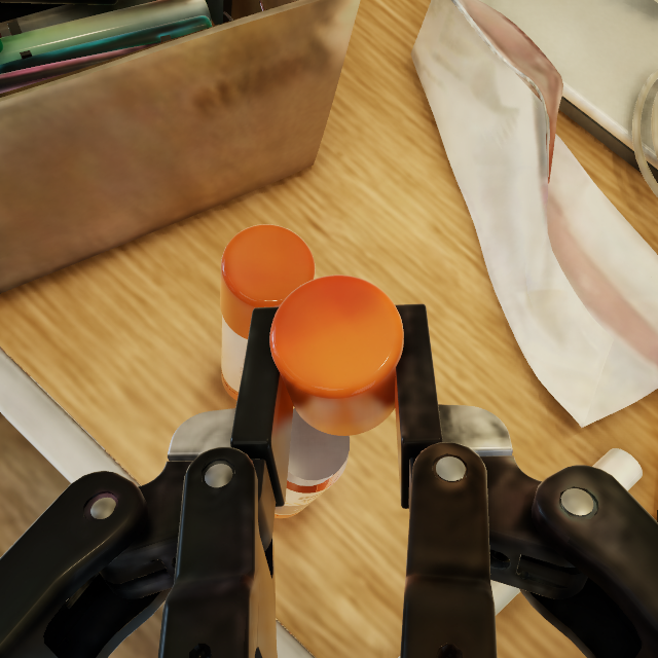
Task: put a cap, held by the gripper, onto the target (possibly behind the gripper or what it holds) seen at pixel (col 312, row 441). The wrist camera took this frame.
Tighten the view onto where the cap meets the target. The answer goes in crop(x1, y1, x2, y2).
crop(160, 200, 440, 480)
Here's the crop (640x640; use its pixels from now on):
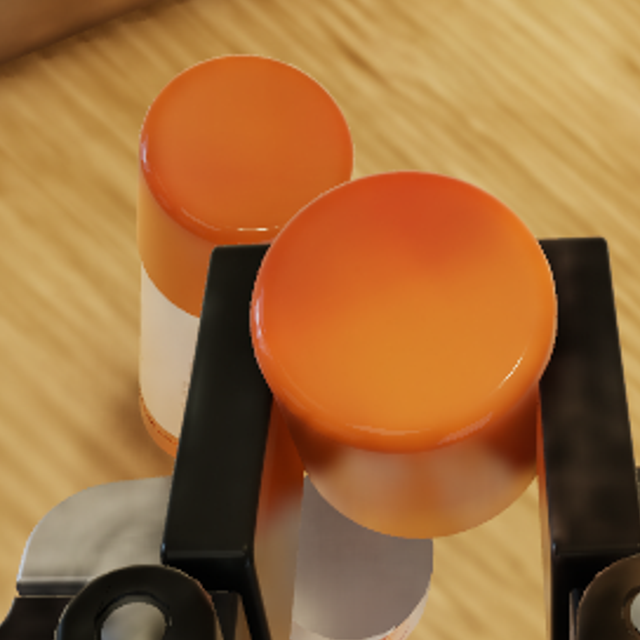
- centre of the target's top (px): [347, 551]
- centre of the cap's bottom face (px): [422, 411]
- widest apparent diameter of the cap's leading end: 263 px
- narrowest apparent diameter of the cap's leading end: 247 px
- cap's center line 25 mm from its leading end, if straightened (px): [476, 327]
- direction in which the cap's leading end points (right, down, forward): [0.08, 0.41, 0.91]
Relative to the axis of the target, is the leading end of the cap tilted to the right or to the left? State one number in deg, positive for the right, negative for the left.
+14.0
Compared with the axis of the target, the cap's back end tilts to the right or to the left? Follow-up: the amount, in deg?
left, 14.0 degrees
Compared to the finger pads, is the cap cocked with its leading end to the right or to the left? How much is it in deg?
right, 0.5 degrees
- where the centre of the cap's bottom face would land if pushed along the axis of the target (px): [368, 496]
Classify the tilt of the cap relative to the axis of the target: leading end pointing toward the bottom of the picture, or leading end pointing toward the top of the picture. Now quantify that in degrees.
down, 3.0 degrees
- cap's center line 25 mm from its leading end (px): [405, 312]
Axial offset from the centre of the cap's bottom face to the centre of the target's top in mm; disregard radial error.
Unclear when looking along the axis: roughly 26 to 46 mm. A side view would help.
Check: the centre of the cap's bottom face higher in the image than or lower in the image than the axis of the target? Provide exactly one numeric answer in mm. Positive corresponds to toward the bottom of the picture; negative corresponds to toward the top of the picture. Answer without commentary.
-6.9
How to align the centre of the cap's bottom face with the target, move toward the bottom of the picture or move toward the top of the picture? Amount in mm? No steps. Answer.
down, 6.9 mm
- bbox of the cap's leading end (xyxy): [293, 291, 555, 539]
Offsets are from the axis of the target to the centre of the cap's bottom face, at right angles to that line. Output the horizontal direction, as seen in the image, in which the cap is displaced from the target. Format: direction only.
right
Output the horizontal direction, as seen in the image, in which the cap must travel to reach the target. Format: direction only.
left
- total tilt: 14.3 degrees
